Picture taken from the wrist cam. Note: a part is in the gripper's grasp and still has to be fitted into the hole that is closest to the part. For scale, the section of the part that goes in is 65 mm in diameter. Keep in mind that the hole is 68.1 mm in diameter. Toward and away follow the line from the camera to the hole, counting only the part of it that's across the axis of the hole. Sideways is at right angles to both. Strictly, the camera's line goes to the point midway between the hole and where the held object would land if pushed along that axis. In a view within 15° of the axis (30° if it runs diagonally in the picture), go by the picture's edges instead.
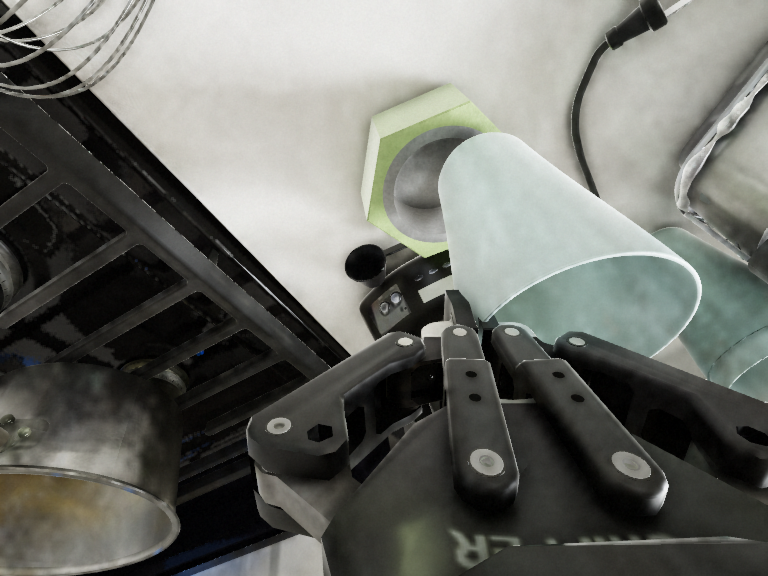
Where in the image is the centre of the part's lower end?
(483, 176)

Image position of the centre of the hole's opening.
(444, 190)

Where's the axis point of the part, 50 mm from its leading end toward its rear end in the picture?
(510, 223)

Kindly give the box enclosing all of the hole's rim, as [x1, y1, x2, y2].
[393, 138, 494, 234]

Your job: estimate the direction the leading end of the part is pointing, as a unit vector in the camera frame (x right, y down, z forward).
[-0.11, -0.70, 0.70]

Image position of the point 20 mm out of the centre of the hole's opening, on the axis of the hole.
(453, 204)

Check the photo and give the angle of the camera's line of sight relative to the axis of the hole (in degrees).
31.1°

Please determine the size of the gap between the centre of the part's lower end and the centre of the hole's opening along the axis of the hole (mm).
11 mm

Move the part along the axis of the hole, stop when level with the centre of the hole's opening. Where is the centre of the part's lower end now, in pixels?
(477, 168)

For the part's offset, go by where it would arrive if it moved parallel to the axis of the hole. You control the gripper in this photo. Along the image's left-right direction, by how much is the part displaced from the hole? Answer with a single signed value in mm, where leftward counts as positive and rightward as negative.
-24 mm

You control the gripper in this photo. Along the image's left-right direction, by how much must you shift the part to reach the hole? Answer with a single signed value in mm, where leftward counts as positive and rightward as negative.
+24 mm

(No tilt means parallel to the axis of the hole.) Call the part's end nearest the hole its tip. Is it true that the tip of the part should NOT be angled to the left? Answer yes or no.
no

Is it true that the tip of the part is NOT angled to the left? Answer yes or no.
yes

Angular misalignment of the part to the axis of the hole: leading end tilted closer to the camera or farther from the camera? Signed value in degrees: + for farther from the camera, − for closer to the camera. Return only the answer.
-2.5

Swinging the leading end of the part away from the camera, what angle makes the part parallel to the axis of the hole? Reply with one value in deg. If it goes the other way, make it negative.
2.5
